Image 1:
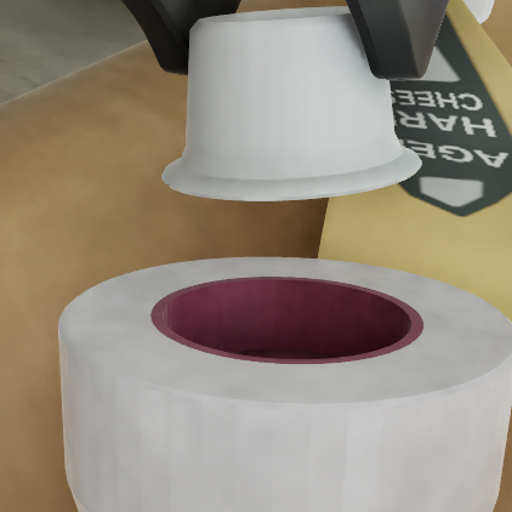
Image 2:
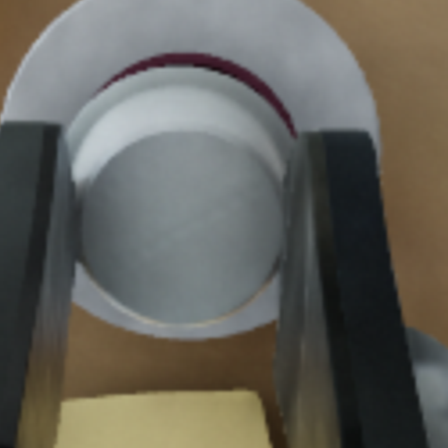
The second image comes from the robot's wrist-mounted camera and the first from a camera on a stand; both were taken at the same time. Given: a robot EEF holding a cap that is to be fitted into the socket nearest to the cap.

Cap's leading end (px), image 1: (290, 171)
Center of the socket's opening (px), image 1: (286, 314)
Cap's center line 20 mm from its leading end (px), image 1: (285, 30)
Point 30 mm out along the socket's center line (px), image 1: (294, 124)
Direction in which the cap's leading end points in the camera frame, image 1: [0.07, 0.91, 0.40]
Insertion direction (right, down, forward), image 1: [-0.01, 0.92, 0.39]
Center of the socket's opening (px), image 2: (183, 169)
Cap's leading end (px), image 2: (177, 192)
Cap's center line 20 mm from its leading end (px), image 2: (181, 225)
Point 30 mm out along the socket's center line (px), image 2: (177, 215)
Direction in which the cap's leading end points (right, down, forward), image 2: [0.03, -0.24, 0.97]
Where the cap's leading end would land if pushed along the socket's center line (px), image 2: (182, 160)
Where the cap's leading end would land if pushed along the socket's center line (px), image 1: (283, 318)

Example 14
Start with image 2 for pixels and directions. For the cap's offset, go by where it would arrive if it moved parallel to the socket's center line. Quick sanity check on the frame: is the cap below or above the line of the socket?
Above

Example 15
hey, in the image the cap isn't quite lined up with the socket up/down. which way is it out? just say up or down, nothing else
up

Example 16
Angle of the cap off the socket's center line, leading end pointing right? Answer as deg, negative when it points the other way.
-4

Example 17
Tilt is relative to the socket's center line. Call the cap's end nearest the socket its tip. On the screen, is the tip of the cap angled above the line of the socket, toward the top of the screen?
No

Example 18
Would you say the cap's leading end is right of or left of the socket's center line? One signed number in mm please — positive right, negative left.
0
